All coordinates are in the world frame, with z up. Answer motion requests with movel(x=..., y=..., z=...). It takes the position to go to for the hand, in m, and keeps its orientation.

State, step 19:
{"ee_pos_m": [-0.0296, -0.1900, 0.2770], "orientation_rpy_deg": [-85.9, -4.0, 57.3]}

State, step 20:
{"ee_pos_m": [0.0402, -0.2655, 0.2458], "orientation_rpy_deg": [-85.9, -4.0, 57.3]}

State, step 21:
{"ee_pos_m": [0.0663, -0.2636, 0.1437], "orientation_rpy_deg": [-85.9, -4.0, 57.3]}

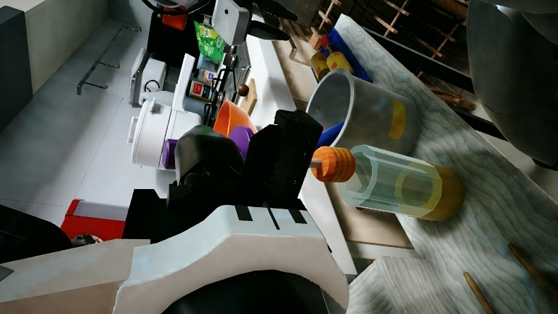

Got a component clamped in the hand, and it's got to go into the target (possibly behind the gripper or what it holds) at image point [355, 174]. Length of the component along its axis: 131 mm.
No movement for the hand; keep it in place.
movel(x=0.0663, y=-0.2636, z=0.1437)

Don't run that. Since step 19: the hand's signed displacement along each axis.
[0.0959, -0.0736, -0.1333]

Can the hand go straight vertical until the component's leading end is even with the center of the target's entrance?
movel(x=0.0663, y=-0.2636, z=0.1372)
